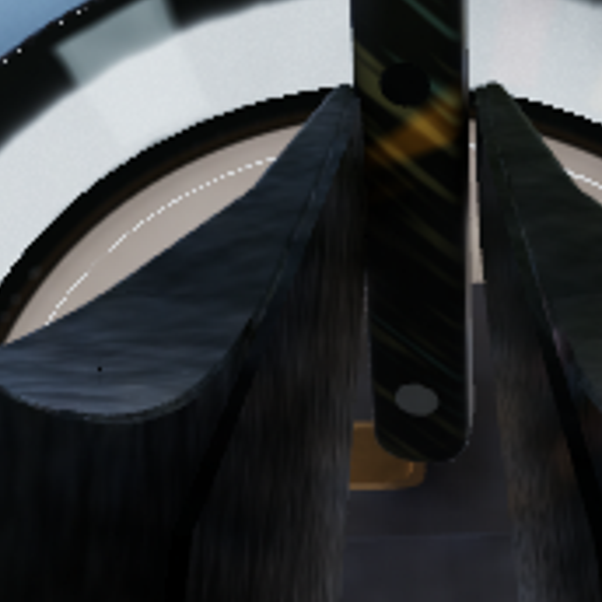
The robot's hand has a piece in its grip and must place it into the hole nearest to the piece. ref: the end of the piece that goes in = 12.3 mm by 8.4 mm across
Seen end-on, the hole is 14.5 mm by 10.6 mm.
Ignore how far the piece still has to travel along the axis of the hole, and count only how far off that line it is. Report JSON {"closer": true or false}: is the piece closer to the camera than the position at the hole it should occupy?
{"closer": true}
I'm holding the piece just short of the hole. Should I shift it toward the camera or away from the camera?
I should shift it away from the camera.
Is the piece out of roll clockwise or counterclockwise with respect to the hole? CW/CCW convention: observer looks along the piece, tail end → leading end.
Clockwise
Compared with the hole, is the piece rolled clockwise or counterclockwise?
Clockwise
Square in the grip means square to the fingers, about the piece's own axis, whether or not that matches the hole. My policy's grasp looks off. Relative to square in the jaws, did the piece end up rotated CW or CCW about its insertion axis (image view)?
CW
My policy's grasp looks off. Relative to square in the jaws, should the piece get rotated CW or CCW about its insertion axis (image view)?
CCW
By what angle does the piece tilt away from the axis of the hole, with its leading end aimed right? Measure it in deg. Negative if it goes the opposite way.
1
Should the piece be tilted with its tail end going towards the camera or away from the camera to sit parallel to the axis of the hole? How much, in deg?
Away, 1°
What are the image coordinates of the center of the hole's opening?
(357, 455)
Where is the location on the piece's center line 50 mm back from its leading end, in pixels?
(413, 135)
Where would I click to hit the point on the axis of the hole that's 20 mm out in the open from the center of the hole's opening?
(350, 347)
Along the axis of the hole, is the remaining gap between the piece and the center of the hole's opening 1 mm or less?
No
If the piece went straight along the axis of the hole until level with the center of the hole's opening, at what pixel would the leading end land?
(425, 464)
